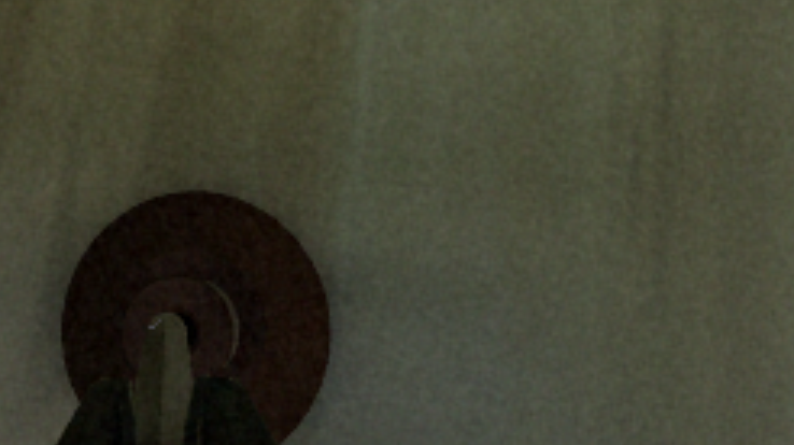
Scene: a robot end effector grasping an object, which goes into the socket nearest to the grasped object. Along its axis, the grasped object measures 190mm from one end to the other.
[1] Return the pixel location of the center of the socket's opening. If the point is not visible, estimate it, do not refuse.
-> (175, 333)
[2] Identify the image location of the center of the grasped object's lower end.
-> (166, 329)
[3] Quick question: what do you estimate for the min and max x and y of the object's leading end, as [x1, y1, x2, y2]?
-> [149, 311, 184, 347]
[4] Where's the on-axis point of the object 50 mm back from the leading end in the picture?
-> (165, 367)
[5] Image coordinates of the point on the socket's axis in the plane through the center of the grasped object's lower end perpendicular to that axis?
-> (159, 338)
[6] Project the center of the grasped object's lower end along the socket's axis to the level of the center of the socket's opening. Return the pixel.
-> (181, 325)
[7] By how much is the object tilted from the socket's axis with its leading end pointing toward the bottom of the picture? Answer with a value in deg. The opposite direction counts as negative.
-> -4.9
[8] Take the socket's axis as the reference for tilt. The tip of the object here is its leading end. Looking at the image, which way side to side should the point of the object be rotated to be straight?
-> Right
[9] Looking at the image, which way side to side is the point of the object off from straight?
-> Left
